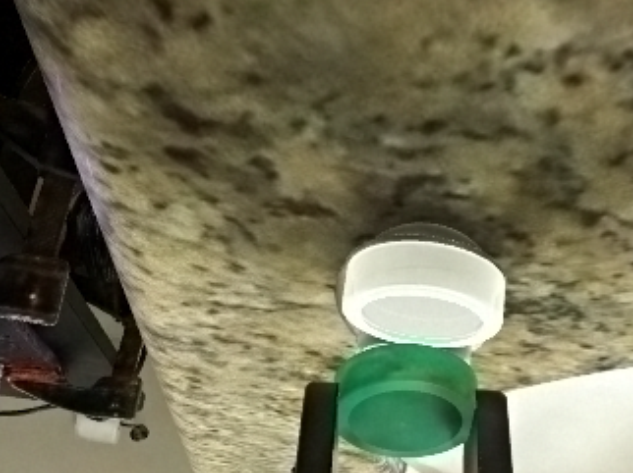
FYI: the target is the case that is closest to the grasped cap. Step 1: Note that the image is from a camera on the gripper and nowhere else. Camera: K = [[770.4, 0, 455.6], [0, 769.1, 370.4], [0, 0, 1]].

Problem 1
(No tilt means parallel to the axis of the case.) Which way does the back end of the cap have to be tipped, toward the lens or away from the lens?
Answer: Away from the lens

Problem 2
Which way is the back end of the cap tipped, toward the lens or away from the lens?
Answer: Toward the lens

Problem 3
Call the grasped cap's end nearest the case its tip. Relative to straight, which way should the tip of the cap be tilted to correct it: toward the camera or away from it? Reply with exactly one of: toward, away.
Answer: toward

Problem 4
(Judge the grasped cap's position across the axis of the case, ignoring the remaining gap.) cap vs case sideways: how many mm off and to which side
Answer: 0.8 mm, left

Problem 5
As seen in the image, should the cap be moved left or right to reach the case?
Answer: Right

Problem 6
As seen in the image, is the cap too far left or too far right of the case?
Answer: Too far left

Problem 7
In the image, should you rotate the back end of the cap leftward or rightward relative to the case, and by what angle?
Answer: Leftward, 4°

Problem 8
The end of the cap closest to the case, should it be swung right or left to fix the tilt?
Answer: It should be swung right.

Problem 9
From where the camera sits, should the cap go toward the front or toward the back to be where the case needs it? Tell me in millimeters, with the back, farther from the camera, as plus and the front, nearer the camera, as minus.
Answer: +12.4 mm

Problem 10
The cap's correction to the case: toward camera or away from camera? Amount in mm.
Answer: Away from camera, 12.4 mm.
